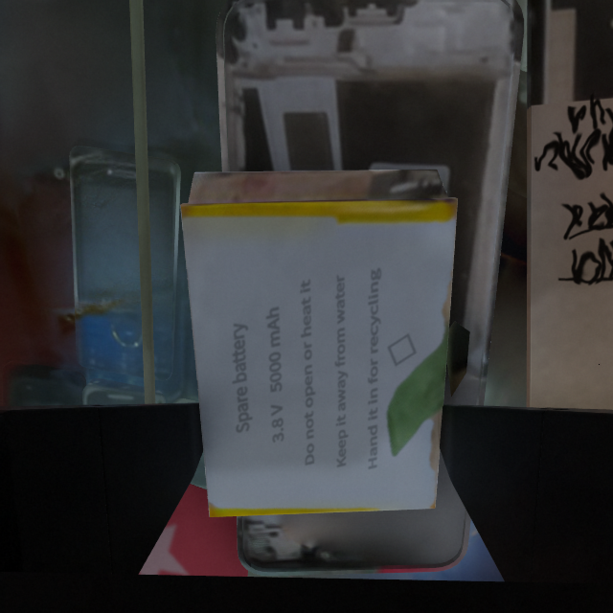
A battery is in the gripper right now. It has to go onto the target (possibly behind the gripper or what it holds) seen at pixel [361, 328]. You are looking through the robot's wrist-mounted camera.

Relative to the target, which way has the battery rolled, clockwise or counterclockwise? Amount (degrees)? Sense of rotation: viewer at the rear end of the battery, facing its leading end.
1° counterclockwise

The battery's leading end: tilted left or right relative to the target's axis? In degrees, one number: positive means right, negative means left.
1

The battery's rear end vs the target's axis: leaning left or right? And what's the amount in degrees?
1° left

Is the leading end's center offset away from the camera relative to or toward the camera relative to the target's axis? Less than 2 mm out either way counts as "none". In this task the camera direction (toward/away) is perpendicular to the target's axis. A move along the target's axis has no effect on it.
away

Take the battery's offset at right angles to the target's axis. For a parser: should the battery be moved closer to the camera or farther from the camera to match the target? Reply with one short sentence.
It should be moved closer to the camera.

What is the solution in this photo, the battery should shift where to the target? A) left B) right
B

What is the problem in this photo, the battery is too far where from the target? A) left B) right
A

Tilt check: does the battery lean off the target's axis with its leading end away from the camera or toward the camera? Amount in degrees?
2° toward

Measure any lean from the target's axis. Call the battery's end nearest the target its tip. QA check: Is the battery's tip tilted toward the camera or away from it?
The tip is tilted 2° toward the camera.

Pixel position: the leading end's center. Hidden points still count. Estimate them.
(320, 355)

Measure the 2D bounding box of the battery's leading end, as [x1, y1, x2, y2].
[180, 167, 456, 507]

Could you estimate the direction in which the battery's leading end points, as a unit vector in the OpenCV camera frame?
[-0.01, -0.32, 0.95]

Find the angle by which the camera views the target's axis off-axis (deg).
20

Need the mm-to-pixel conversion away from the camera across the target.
3.8

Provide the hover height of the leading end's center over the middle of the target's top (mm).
3.2

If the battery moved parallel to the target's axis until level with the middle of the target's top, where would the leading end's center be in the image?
(320, 351)

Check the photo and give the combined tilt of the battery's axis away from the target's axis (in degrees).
2
